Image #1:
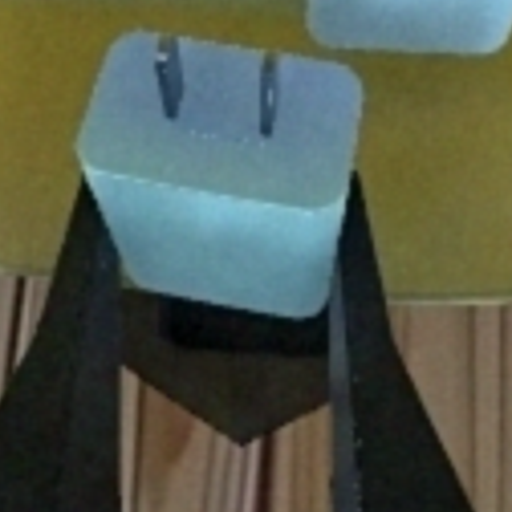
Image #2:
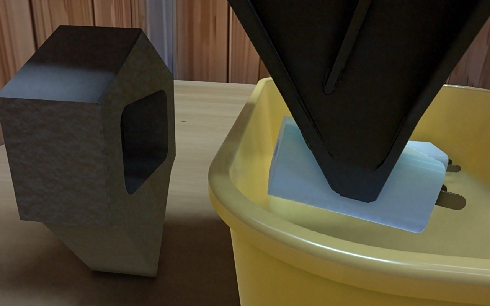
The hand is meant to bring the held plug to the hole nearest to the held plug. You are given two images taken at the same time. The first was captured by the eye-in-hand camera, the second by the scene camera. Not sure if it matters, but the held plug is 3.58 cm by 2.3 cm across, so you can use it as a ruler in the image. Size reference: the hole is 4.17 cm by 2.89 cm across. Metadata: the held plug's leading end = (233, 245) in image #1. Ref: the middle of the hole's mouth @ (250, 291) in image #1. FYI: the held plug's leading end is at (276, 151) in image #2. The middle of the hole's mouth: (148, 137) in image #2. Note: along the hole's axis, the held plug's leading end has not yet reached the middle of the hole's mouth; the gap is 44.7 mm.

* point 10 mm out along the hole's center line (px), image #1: (248, 285)
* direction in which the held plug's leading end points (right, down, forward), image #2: [-0.97, -0.24, 0.04]
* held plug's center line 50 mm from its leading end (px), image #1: (220, 106)
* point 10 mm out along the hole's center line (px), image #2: (176, 139)
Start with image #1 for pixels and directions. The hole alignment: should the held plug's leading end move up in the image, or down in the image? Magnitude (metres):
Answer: down, 0.0023 m
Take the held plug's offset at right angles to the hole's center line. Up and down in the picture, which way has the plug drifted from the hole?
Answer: Up
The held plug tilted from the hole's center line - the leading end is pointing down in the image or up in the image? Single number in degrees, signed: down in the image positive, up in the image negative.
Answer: +10
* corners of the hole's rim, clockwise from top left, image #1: (166, 224), (345, 235), (340, 358), (154, 345)
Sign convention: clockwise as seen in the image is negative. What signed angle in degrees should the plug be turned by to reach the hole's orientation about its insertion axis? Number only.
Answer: 7
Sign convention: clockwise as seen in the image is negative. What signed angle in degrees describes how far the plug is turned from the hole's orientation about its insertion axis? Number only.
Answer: -7
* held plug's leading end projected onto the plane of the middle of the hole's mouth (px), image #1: (246, 281)
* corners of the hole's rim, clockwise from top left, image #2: (118, 108), (166, 87), (168, 155), (126, 200)
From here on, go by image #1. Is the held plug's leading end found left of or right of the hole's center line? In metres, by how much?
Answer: left, 0.0010 m
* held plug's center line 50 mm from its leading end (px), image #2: (419, 186)
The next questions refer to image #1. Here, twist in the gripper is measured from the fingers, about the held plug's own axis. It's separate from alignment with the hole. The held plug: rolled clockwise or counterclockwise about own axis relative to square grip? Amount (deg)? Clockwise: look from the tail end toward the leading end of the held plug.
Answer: clockwise, 10°
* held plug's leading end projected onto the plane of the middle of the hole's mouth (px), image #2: (150, 142)
